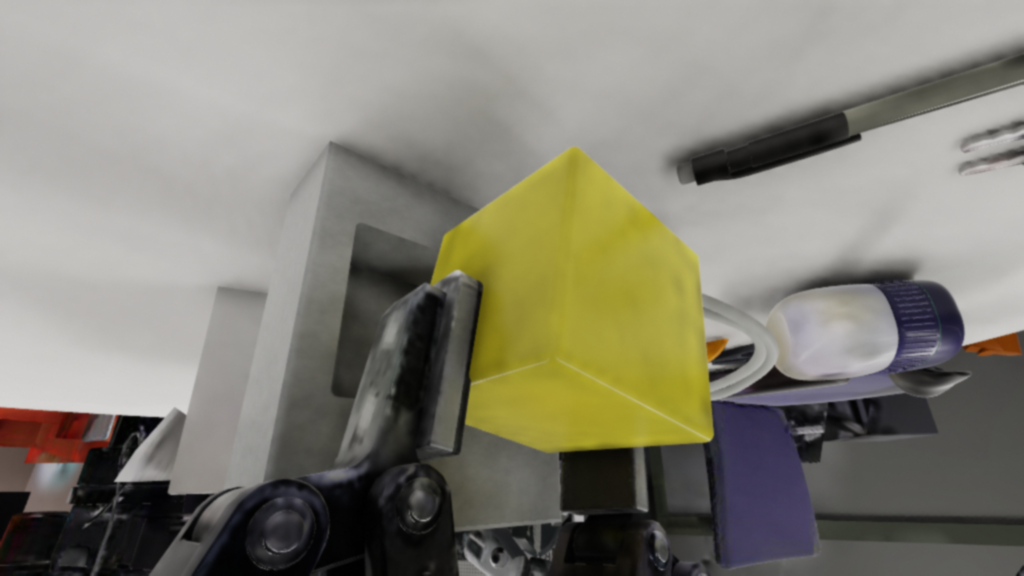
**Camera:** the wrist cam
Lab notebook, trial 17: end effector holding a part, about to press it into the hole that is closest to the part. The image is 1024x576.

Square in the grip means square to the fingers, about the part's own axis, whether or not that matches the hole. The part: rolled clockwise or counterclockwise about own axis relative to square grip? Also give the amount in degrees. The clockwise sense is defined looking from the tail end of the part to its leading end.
clockwise, 1 degree
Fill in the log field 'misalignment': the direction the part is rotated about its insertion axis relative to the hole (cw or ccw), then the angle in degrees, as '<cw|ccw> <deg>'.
cw 12
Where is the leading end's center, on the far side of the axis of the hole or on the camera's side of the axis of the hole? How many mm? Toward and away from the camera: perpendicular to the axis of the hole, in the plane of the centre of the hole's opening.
far side, 5.9 mm
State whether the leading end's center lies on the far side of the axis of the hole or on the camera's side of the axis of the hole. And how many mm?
far side, 5.9 mm
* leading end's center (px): (494, 344)
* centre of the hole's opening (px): (426, 321)
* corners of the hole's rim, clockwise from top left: (356, 220), (493, 270), (490, 413), (329, 395)
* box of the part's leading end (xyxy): [394, 233, 562, 454]
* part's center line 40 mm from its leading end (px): (608, 305)
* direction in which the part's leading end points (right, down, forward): [-0.66, 0.30, 0.69]
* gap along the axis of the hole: 18.7 mm
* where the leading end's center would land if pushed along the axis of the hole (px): (456, 356)
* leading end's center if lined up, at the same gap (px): (462, 304)
